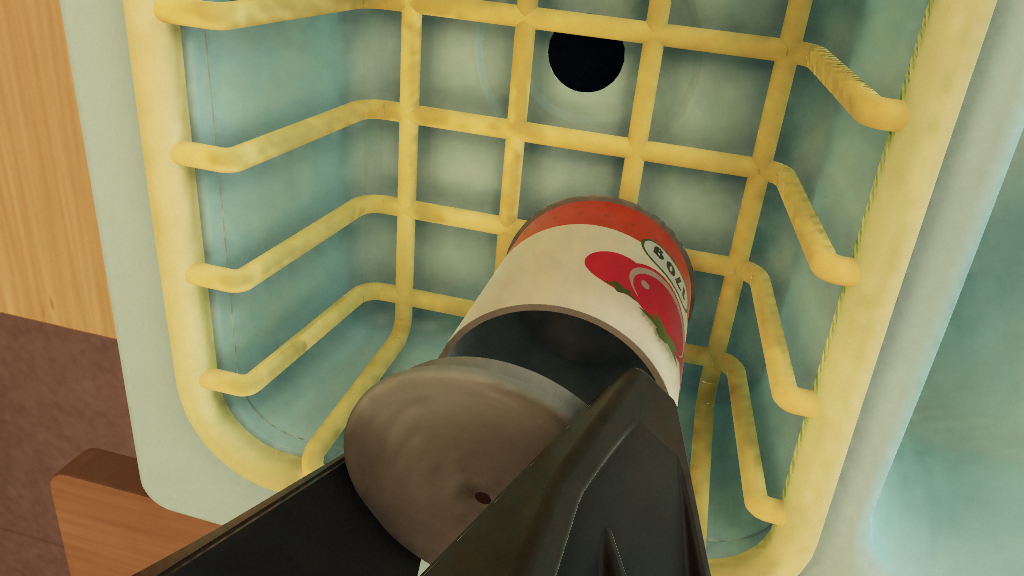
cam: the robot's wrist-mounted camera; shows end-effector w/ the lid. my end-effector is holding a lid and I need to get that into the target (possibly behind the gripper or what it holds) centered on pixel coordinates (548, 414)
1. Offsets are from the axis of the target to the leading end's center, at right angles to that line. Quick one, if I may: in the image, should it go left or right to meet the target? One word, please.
right

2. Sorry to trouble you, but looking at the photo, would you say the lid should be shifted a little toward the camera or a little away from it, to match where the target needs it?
away

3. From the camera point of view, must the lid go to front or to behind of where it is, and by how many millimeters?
To behind, 4.1 mm

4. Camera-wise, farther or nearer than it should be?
Nearer

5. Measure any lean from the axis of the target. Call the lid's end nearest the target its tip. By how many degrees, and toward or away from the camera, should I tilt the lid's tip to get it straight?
9 degrees, away from the camera.

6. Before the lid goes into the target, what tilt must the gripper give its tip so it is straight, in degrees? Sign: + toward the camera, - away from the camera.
-9°

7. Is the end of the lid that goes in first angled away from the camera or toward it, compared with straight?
toward
